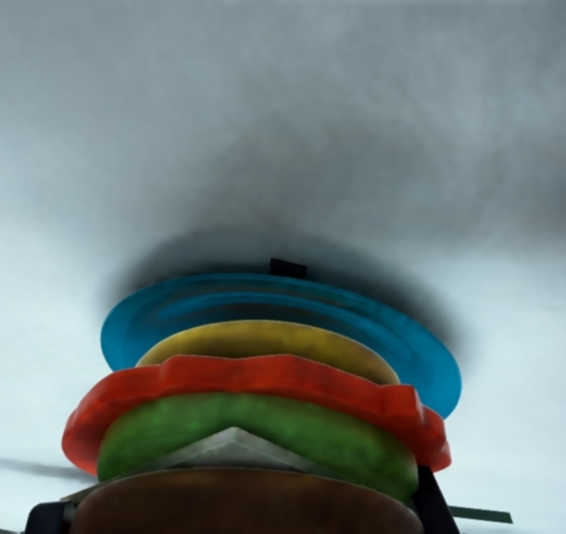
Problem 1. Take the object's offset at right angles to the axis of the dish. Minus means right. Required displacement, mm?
-2.4 mm
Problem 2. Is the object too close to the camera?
Yes.
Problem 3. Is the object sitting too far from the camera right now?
No
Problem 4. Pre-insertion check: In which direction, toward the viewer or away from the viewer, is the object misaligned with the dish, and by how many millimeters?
Toward the viewer, 23.1 mm
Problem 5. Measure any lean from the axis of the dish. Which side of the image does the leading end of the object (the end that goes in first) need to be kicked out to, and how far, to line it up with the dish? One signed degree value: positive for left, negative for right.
-6°
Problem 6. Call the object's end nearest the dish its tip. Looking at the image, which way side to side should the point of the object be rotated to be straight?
Right
